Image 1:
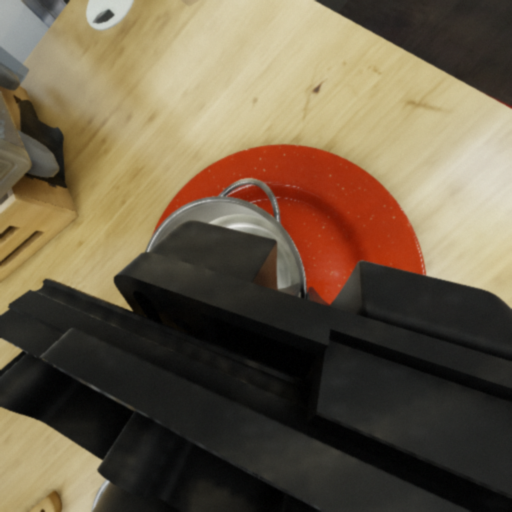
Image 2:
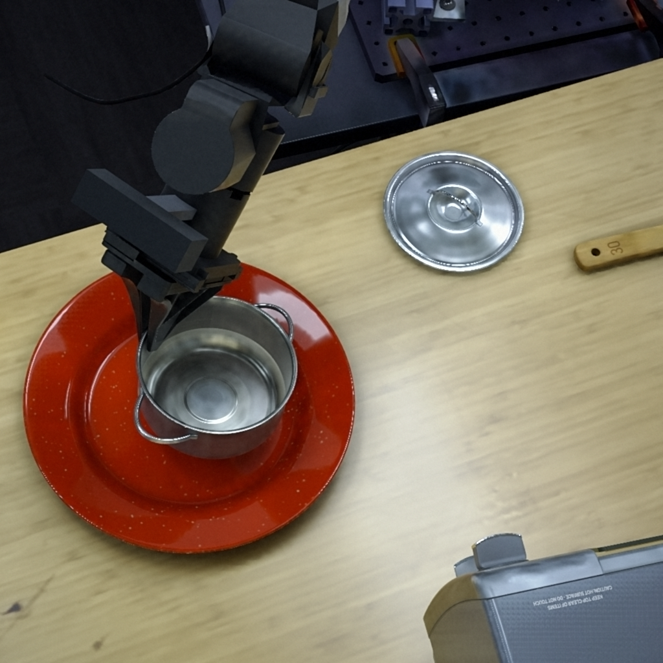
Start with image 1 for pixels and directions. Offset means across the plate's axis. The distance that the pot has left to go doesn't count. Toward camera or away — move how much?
17.2 mm toward the camera.
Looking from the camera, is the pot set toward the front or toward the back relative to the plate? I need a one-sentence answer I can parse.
It is set toward the back.
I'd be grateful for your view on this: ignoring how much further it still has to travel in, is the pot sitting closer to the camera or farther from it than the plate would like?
farther
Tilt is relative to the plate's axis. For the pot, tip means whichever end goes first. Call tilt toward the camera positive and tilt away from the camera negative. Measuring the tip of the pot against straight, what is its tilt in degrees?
+2°
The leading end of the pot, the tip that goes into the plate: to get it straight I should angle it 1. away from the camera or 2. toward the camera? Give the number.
1
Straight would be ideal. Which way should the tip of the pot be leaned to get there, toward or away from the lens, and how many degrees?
Away from the lens, 2°
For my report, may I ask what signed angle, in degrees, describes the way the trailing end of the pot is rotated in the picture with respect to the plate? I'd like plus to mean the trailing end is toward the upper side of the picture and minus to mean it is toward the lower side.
-6°
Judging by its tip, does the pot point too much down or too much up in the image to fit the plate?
up
